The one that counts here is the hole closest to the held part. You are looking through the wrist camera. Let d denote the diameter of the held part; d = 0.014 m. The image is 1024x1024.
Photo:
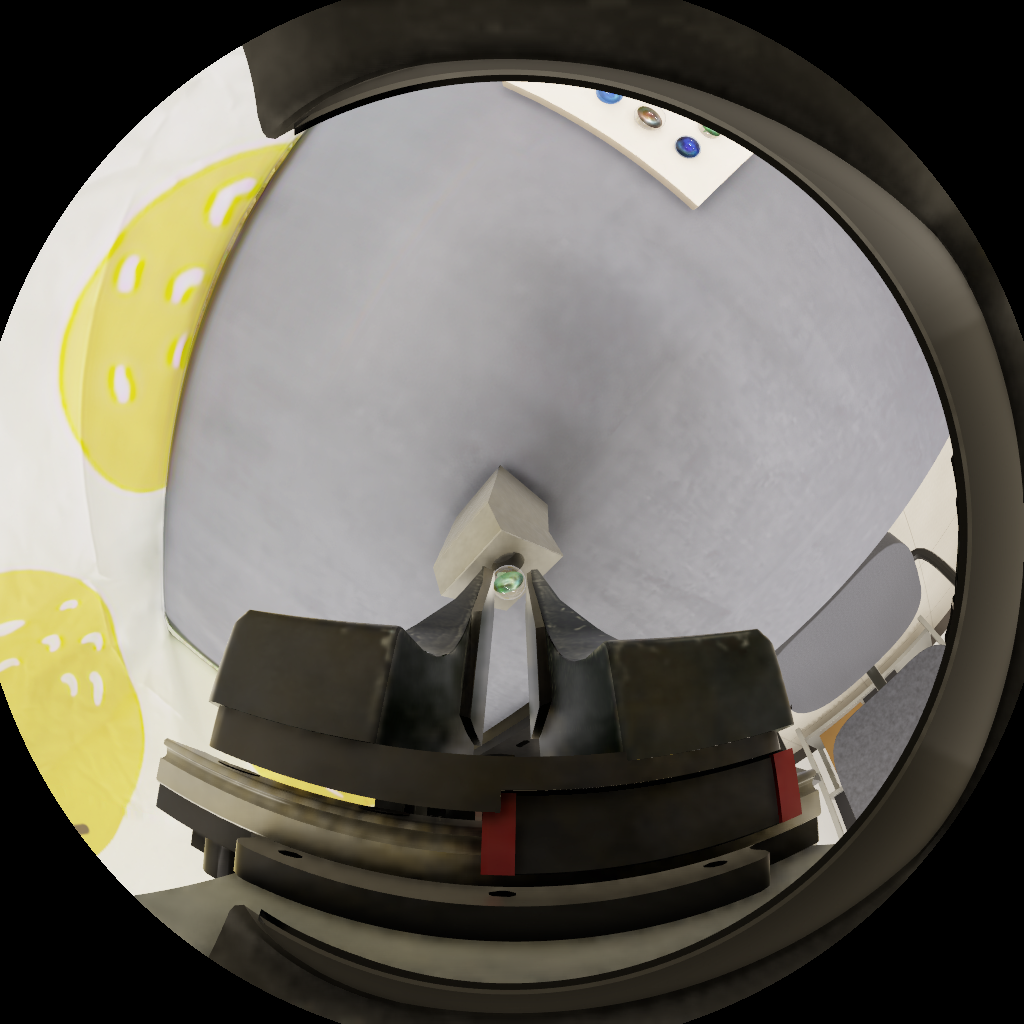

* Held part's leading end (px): (503,570)
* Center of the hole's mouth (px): (508,565)
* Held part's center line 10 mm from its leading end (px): (510,588)
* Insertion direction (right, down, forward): [-0.34, -0.63, 0.70]
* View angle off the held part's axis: 52 degrees
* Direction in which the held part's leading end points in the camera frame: [-0.32, -0.62, 0.72]
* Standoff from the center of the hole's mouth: 2.6 mm
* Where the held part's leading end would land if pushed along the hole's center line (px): (501,565)
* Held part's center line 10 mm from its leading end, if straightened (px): (511,588)
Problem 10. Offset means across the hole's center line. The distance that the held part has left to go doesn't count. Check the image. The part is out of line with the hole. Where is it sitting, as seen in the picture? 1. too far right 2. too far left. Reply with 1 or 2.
2
